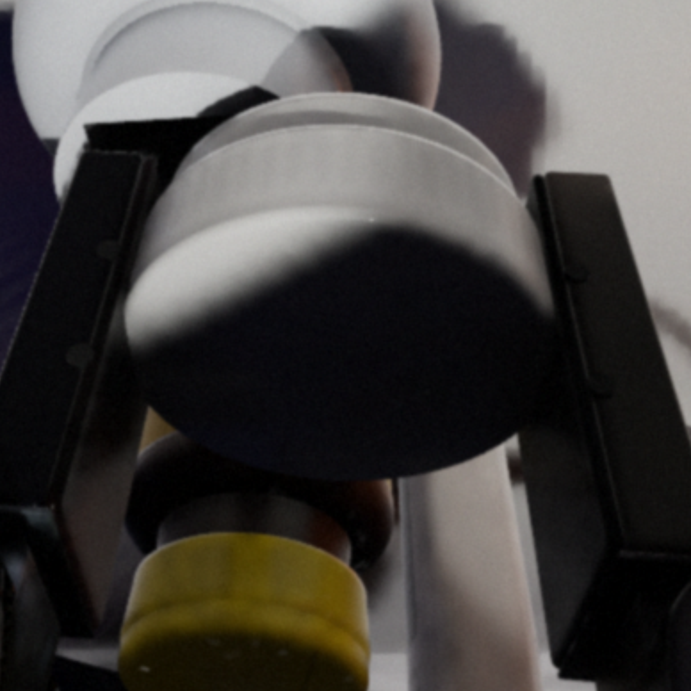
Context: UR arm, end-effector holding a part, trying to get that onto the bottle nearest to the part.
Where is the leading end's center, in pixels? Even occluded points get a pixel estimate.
(340, 232)
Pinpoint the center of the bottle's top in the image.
(200, 196)
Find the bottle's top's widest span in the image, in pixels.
297 px
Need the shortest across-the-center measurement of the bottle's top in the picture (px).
223 px
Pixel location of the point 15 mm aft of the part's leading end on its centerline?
(335, 352)
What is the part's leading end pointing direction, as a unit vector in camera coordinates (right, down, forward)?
[0.08, -0.65, 0.76]
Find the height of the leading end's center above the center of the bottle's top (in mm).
5 mm
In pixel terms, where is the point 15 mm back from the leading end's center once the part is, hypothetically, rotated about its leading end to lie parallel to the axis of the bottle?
(339, 346)
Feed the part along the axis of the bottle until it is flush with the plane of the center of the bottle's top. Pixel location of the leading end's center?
(340, 202)
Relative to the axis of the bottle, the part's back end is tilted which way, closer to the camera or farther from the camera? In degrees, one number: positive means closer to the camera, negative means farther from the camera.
-3
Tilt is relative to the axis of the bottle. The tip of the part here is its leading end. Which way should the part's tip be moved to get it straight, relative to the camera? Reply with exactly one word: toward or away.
away
